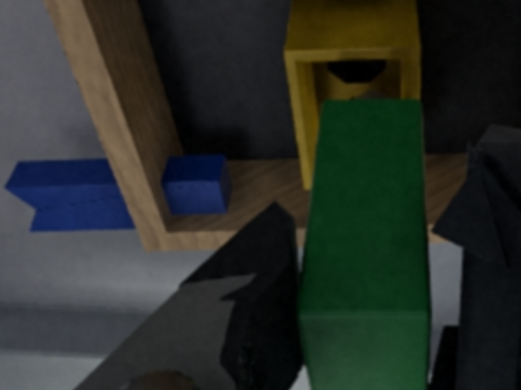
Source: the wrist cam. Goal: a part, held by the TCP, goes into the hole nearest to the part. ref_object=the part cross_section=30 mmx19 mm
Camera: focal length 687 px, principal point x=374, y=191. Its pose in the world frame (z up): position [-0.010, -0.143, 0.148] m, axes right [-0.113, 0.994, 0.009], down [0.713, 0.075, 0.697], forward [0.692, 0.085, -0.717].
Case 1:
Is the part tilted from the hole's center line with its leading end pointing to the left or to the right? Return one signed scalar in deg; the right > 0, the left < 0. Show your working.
Leading end at x=374, y=131
50 mm back along its center line: x=367, y=334
If it were straight, that would be at x=376, y=334
The difference has a component of 9.2 px to the left
At about 6.4 px/mm, that's 9.2 / 6.4 = 1.4 mm
Its rear end leans asin(1.4 / 50) = 2° that way, so its leading end points to the right
=> +2
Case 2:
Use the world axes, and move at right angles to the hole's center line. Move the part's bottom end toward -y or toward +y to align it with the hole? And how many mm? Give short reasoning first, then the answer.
Move to the right ≈ -3.6 mm, along [-0.10, 0.99, 0.00]
Move further from the camera ≈ 2.5 mm, along [0.99, 0.10, 0.00]
y: -3.6 × 0.99 + 2.5 × 0.1 = -3.3 mm
=> -y, 3.3 mm
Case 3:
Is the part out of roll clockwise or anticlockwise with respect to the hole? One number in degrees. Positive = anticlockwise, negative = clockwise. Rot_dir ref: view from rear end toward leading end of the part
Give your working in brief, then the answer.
Across its leading end, its midline runs from x=350, y=131 to x=398, y=130
Matched to the hole, that would run from x=350, y=131 to x=398, y=130
So it's rolled about 0°
=> 0
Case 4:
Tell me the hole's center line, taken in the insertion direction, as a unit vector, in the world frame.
[0.00, 0.00, -1.00]
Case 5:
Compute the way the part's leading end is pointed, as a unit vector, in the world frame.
[-0.01, 0.03, -1.00]
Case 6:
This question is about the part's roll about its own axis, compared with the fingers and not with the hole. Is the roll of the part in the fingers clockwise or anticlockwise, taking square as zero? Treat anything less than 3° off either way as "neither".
neither
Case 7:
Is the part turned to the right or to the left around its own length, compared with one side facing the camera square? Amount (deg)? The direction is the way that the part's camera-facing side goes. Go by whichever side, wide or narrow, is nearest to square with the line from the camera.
Left, 3°
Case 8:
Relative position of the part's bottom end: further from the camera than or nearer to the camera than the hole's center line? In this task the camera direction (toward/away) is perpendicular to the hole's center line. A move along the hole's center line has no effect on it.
Nearer
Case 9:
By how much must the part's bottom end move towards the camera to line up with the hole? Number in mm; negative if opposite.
-2.5
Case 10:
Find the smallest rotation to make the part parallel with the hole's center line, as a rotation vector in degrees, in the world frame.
[-2, 0, 0]
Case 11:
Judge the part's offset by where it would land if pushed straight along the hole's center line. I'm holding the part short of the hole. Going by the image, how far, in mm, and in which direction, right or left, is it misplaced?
3.6 mm, right
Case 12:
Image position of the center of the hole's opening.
x=357, y=125
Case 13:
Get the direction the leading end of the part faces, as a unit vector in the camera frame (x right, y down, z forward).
[0.02, -0.70, 0.71]
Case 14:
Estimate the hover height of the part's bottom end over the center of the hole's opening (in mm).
5.0 mm
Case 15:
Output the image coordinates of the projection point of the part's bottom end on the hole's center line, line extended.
x=356, y=140
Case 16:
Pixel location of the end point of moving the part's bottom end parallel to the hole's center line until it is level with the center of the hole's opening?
x=373, y=116
